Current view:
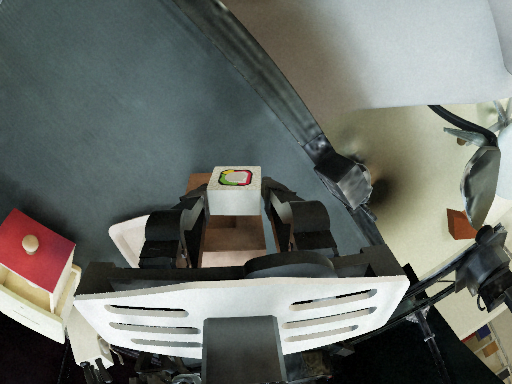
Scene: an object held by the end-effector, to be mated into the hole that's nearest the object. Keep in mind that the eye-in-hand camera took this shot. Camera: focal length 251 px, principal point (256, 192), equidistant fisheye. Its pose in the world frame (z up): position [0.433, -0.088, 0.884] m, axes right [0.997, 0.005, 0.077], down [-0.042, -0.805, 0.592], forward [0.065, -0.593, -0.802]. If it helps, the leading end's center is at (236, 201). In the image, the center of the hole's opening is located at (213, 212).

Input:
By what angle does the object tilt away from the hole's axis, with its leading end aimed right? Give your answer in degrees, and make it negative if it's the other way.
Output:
-0.4
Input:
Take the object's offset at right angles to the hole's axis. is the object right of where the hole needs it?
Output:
yes
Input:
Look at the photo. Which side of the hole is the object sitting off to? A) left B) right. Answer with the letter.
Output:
B
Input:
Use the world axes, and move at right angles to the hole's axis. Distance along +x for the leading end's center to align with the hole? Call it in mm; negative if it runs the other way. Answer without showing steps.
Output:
-20.4
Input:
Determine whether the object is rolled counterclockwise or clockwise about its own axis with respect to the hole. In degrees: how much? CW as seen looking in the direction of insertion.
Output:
clockwise, 5.2°
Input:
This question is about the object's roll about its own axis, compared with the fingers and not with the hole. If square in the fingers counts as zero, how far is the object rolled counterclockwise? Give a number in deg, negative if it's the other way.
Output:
-5.5
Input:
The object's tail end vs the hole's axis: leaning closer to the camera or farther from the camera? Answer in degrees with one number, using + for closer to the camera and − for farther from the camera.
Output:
-5.6
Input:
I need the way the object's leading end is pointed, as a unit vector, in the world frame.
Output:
[0.01, -1.00, 0.10]
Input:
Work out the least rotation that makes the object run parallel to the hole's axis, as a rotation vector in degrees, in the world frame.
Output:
[6, 0, 0]
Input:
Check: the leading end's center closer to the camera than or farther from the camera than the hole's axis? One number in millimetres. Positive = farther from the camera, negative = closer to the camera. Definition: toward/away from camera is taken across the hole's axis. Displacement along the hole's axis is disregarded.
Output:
-6.4
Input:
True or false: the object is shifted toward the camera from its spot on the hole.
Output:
True
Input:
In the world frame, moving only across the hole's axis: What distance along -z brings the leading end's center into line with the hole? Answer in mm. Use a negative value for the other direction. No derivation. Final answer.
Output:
+4.7
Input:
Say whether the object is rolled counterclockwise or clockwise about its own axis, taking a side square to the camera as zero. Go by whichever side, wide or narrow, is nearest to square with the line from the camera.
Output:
clockwise
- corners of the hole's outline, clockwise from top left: (193, 199), (235, 197), (236, 227), (187, 229)
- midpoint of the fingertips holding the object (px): (236, 186)
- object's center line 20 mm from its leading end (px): (235, 178)
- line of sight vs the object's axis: 57.1°
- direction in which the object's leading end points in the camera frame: [0.01, 0.86, 0.51]
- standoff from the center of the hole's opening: 13.9 mm
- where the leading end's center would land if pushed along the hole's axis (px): (237, 215)
